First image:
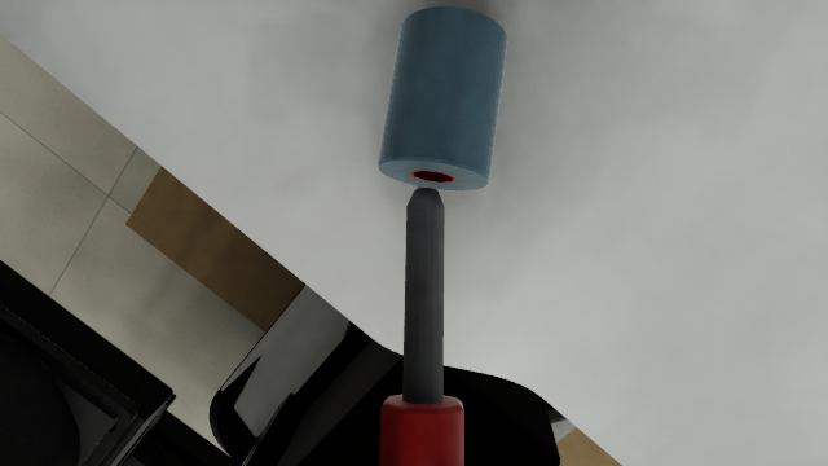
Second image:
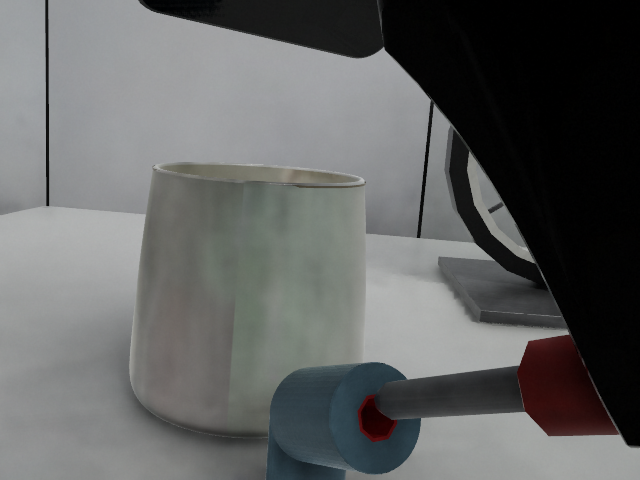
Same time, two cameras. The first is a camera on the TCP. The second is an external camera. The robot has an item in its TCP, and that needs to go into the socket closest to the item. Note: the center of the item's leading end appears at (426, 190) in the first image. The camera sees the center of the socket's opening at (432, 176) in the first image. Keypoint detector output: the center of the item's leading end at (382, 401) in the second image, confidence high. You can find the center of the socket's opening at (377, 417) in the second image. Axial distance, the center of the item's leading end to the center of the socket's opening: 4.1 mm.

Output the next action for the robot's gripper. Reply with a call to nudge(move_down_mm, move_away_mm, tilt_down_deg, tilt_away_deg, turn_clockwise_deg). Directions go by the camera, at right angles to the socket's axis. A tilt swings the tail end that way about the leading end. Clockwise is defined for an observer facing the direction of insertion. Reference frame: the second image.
nudge(3.6, 1.5, 4, -7, 0)
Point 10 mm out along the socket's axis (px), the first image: (426, 220)
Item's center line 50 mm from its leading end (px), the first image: (422, 435)
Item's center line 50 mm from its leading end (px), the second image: (579, 382)
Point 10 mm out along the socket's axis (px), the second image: (403, 418)
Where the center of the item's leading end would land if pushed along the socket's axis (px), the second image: (372, 401)
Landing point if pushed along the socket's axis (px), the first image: (428, 172)
